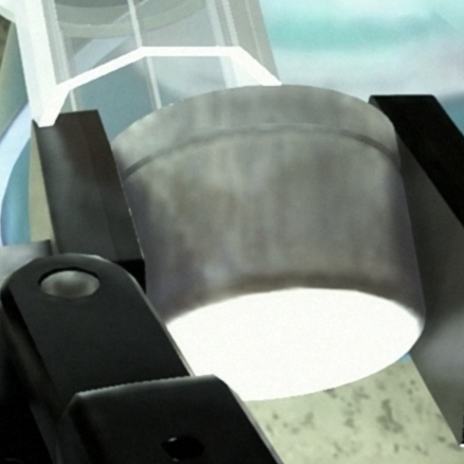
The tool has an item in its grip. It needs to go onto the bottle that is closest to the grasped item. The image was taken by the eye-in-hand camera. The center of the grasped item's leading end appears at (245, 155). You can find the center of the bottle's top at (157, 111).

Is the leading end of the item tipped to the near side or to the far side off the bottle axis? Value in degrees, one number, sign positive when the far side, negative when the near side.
-0.1

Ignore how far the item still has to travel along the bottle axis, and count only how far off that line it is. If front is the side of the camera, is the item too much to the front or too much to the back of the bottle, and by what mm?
Too much to the back, 4 mm.

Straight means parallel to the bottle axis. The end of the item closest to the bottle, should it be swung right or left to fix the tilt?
It should be swung left.

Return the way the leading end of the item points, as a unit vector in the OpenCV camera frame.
[-0.08, -0.87, 0.49]

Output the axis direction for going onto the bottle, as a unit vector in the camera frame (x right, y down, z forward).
[-0.16, -0.85, 0.50]

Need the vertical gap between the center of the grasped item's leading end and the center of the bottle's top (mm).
6 mm

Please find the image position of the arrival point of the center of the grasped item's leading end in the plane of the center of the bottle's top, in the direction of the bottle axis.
(234, 110)

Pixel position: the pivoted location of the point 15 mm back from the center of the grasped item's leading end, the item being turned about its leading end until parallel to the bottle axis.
(276, 284)
